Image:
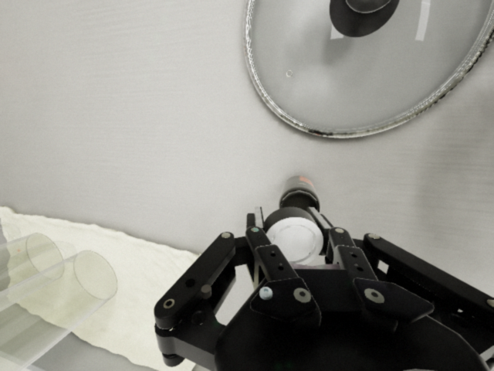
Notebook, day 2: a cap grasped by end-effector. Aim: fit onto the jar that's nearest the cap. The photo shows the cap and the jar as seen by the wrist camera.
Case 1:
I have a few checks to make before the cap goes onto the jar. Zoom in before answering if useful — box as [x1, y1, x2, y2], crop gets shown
[250, 170, 360, 280]
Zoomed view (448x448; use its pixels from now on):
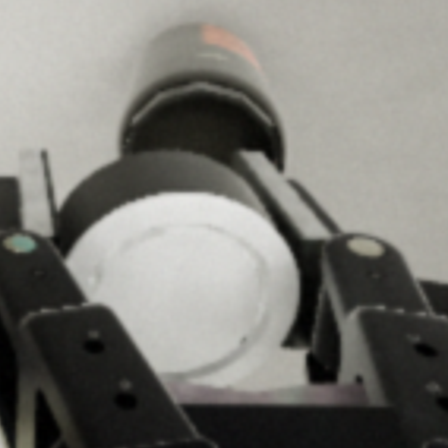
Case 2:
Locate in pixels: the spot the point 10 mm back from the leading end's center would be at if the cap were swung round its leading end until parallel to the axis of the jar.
(154, 272)
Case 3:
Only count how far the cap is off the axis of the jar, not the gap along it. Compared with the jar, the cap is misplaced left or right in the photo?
Left
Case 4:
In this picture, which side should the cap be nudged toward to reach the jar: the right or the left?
It should be nudged toward the right.
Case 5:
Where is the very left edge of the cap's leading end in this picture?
(47, 255)
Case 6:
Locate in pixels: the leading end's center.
(156, 247)
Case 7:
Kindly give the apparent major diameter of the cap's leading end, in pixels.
220
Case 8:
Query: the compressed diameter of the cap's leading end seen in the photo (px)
183
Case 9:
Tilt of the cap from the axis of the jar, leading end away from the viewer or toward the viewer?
toward
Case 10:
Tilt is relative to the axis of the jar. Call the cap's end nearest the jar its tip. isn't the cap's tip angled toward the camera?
yes
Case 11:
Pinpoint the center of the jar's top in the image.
(201, 164)
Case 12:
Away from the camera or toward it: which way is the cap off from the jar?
away
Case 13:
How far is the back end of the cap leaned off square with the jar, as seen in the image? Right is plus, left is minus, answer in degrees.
14°
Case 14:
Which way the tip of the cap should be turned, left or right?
It should be turned to the right.
